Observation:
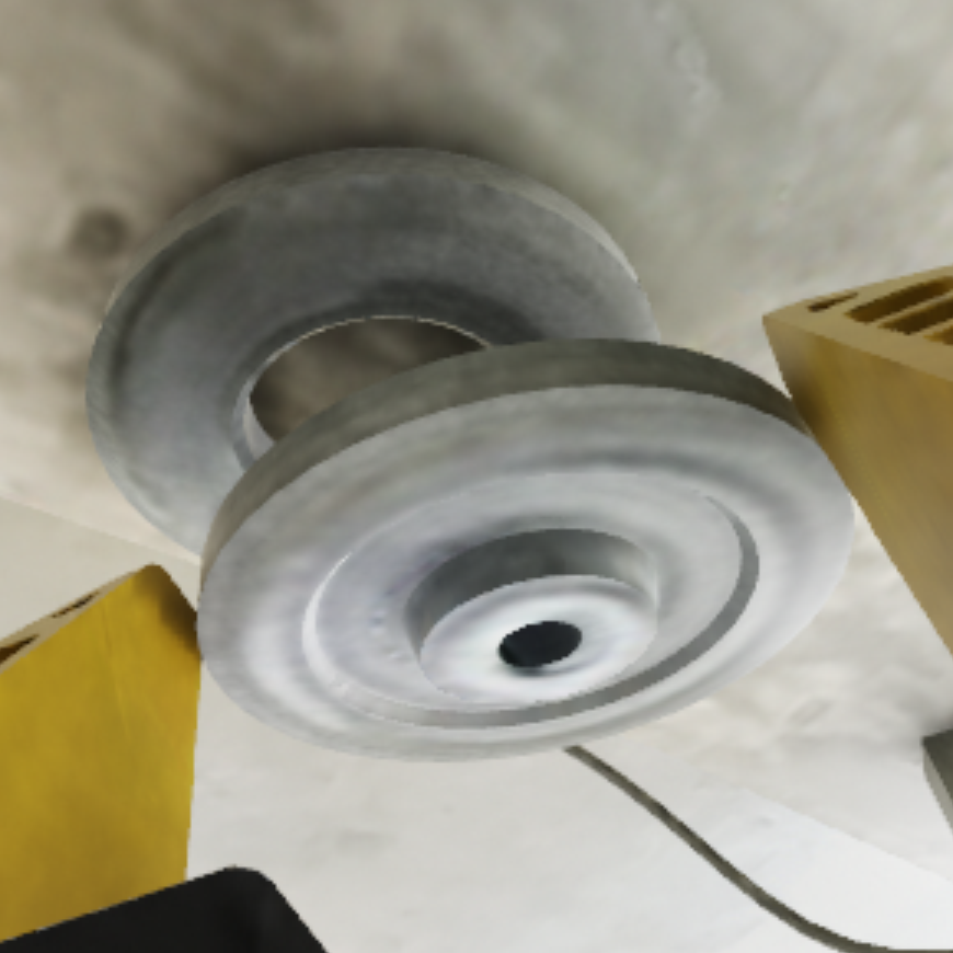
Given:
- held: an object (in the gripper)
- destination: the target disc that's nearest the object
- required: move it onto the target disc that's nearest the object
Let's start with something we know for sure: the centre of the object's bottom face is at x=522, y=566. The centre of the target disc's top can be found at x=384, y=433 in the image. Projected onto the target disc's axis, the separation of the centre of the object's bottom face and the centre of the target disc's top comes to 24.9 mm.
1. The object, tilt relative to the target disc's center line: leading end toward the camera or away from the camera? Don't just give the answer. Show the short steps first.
Leading end at x=522, y=566
10 mm back along its center line: x=535, y=625
If it were straight, that would be at x=533, y=623
The difference has a component of 2.3 px away from the camera
At about 3.88 px/mm, that's 2.3 / 3.88 = 0.6 mm
Its back end leans asin(0.6 / 10) = 3° that way, so its leading end points toward the camera
So: toward

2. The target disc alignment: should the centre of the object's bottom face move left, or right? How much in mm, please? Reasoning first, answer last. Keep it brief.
Leading end at x=522, y=566, target disc at x=384, y=433
Gap along the axis ≈ 24.9 mm
Pushed straight on, it lands at x=499, y=446
Its miss has a component of 111.4 px right
Scale that way ≈ 5.72 px/mm
Offset = 111.4 / 5.72 = 19.5 mm
So: 19.5 mm left

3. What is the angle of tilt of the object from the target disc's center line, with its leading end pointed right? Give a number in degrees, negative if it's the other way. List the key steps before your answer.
Leading end at x=522, y=566
10 mm back along its center line: x=535, y=625
If it were straight, that would be at x=533, y=623
The difference has a component of 2.1 px right
At about 6.78 px/mm, that's 2.1 / 6.78 = 0.3 mm
Its back end leans asin(0.3 / 10) = 2° that way, so its leading end points left
So: -2

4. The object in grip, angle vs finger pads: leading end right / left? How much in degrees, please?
0°

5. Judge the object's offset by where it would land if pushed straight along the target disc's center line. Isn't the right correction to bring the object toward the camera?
Yes

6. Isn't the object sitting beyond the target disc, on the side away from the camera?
Yes

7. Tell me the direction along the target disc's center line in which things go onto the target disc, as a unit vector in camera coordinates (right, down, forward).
[-0.09, -0.58, 0.81]

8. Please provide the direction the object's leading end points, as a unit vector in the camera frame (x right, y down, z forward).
[-0.13, -0.62, 0.77]

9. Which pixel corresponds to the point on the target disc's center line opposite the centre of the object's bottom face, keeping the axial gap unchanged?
x=392, y=554
